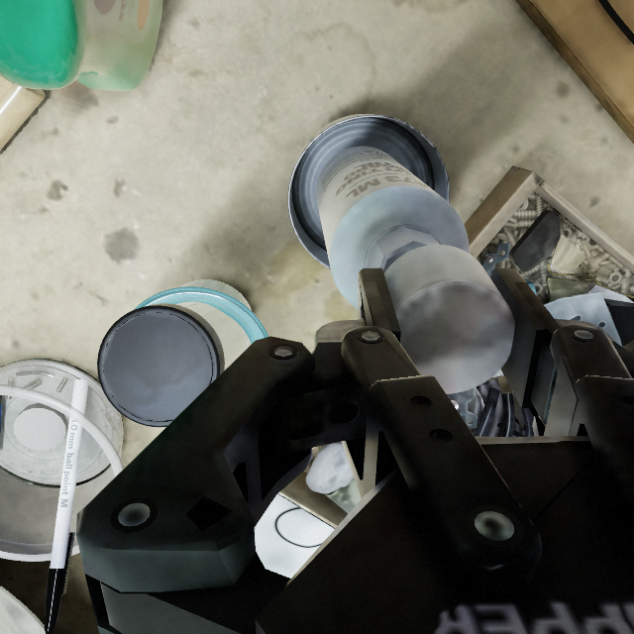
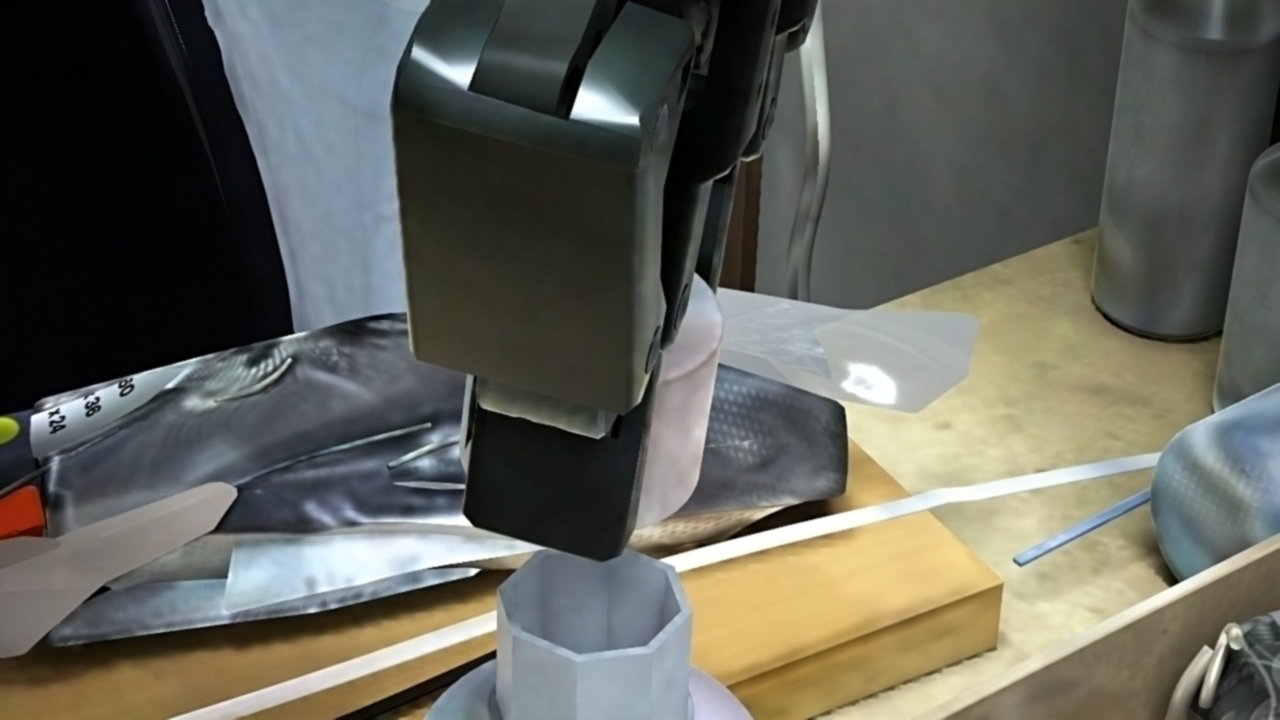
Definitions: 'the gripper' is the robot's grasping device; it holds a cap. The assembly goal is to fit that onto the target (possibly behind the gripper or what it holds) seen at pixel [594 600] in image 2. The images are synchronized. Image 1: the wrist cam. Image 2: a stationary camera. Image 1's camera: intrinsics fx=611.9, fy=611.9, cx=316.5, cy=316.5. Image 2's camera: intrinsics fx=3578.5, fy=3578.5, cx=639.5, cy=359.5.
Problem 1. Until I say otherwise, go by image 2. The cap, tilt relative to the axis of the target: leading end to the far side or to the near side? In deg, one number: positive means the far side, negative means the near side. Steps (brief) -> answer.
If it were straight, the cap would be seen about 54° from end-on
It's seen about 51° from end-on
Its back end leans 54 - 51 = 3° to the near side, so its leading end points to the far side
=> 3

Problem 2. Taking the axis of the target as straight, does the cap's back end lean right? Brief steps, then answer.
Leading end at [579, 457]
10 mm back along its center line: [587, 399]
If it were straight, that would be at [581, 396]
The difference has a component of 6.7 px right
At about 7.58 px/mm, that's 6.7 / 7.58 = 0.9 mm
Its back end leans asin(0.9 / 10) = 5° that way, so its leading end points left
=> Yes

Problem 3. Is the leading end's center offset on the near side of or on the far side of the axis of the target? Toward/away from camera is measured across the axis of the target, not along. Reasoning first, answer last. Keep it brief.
Image 2: leading end at [579, 457], target at [594, 600]
Image 1: leading end at [432, 297], target at [414, 281]
Let g be the gap along the axis, d the offset away from image 2's camera, and s the offset to the right in image 2
s ≈ -2.6 mm
In image 2 it looks 18.9 mm out along the axis: 0.78 g + 0.62 d = 18.9
In image 1 it looks 1.9 mm across the axis (right is positive): 0.95 d - 0.3 s = 1.9
Solving: g = 23.3 mm, d = 1.2 mm
=> Far side
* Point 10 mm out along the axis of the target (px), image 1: [421, 291]
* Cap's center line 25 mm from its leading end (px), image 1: [450, 340]
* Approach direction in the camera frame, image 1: [-0.04, -0.36, 0.93]
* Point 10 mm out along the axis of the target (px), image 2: [596, 542]
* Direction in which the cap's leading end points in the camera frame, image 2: [-0.12, 0.79, 0.60]
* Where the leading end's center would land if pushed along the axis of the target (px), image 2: [575, 594]
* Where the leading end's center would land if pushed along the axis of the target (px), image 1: [417, 273]

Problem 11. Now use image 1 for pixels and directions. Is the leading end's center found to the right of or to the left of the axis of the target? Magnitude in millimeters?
Right, 0.5 mm
